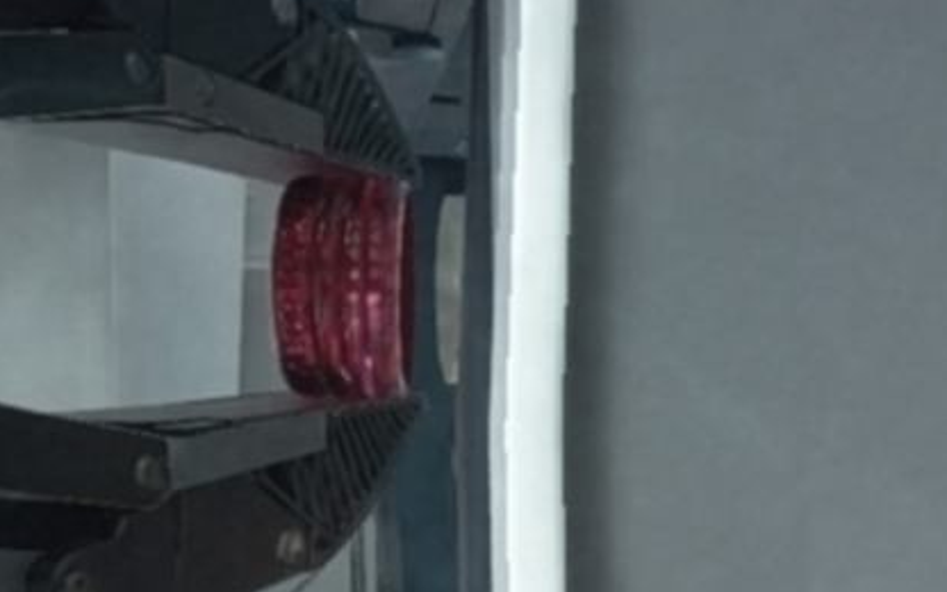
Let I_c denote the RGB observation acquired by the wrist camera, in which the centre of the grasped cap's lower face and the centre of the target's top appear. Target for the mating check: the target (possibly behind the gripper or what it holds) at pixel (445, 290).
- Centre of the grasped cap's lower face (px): [409, 289]
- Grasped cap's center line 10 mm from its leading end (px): [348, 288]
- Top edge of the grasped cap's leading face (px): [409, 179]
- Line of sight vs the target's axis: 83°
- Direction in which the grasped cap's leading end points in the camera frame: [0.97, 0.01, 0.23]
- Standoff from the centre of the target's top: 0.006 m
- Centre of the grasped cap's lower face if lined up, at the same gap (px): [409, 290]
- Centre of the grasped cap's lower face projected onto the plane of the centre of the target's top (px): [445, 289]
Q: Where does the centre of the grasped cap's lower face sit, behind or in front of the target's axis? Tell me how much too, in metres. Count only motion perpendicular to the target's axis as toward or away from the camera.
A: Can't tell exactly from this view: probably between 0.012 m in front and 0.002 m behind. I'd look again from closer, or from another side.
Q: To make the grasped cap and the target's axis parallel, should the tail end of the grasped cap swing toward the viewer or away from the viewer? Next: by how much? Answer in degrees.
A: 9° toward
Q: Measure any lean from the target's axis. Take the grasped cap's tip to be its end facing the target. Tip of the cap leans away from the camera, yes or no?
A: No
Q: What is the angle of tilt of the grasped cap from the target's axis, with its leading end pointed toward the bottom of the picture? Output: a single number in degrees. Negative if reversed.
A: 1
